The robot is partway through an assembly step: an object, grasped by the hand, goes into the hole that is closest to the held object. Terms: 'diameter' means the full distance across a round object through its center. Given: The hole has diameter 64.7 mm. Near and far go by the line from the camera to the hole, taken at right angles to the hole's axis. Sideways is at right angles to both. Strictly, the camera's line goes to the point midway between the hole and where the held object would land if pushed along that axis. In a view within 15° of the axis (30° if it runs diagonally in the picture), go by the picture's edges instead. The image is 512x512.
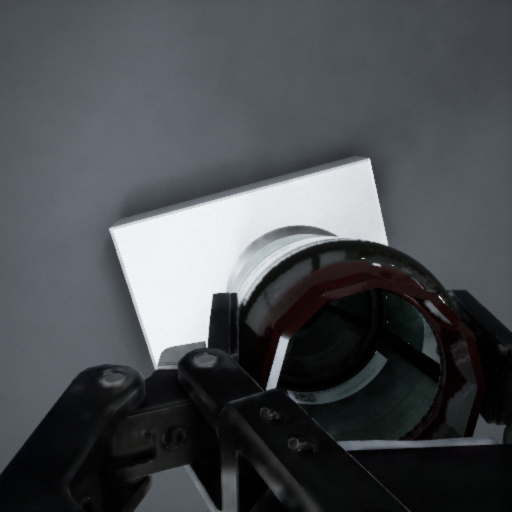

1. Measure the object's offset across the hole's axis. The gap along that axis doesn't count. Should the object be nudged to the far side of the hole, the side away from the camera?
No

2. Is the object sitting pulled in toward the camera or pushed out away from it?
Pushed out away from the camera, 1 mm.

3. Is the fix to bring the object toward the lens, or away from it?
Toward the lens, 1 mm.

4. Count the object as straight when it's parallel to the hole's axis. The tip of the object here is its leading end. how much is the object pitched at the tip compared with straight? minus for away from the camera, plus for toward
-8°

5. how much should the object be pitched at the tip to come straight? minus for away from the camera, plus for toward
+8°
